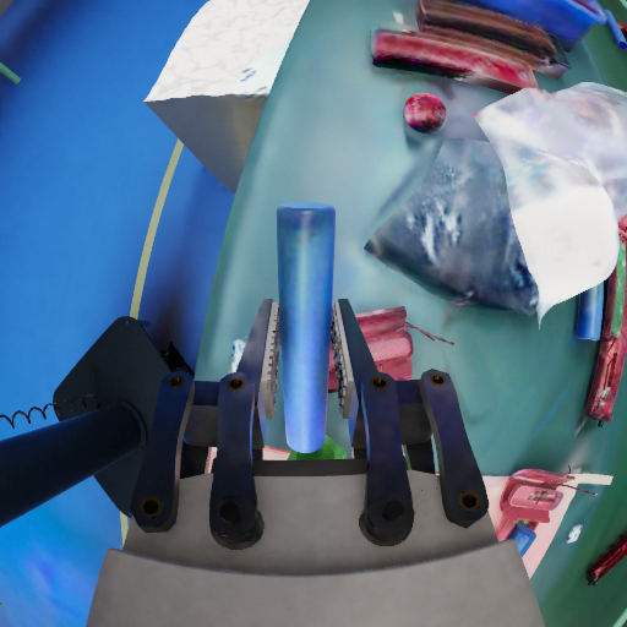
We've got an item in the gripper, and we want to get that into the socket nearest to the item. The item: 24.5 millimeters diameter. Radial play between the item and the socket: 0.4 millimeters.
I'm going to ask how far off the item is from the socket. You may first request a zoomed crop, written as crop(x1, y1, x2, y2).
crop(210, 300, 430, 520)
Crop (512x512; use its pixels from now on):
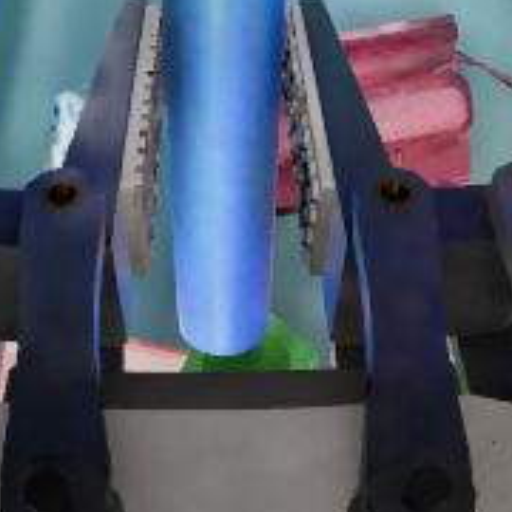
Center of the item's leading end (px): (223,325)
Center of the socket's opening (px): (246,364)
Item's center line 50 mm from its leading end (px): (223,189)
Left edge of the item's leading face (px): (180,331)
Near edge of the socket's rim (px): (256,400)
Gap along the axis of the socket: 11.9 mm
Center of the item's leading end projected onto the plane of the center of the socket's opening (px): (230,350)
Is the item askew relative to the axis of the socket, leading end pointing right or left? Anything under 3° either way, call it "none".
Left
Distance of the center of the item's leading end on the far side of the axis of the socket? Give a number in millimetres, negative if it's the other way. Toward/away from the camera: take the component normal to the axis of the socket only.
6.5
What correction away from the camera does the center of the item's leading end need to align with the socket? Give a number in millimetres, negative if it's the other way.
-6.5
